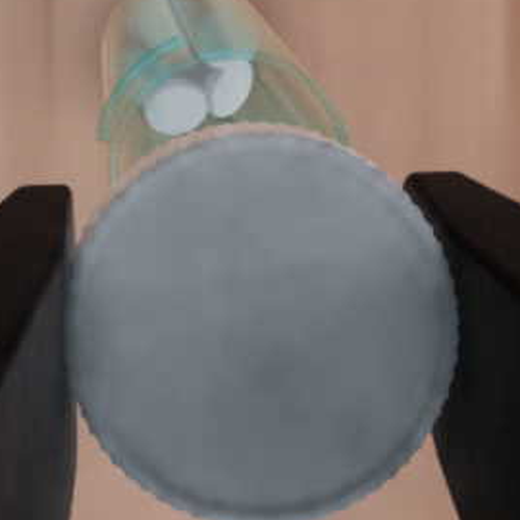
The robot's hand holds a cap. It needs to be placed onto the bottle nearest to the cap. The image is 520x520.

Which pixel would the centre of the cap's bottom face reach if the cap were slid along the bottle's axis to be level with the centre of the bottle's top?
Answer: (210, 181)

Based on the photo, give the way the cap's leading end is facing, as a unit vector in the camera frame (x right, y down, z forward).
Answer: [-0.01, 0.00, 1.00]

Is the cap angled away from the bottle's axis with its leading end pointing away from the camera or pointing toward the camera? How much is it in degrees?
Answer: Away, 7.9°

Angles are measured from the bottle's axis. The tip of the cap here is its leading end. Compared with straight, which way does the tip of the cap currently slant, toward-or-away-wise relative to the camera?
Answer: Away from the camera

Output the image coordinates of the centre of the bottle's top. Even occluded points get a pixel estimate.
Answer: (230, 170)

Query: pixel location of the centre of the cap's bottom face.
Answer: (252, 308)

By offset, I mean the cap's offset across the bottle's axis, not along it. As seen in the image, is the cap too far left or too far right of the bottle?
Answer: Too far left

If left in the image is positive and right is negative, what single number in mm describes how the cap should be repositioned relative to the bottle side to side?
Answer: -2.1 mm

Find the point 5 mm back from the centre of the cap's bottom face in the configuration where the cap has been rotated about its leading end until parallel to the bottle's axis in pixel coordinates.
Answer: (261, 335)

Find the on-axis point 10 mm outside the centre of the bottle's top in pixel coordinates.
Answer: (243, 202)

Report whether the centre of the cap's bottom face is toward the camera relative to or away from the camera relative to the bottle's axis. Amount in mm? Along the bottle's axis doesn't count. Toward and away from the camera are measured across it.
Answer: Away, 0.3 mm

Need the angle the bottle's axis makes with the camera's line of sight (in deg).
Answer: 16.5°
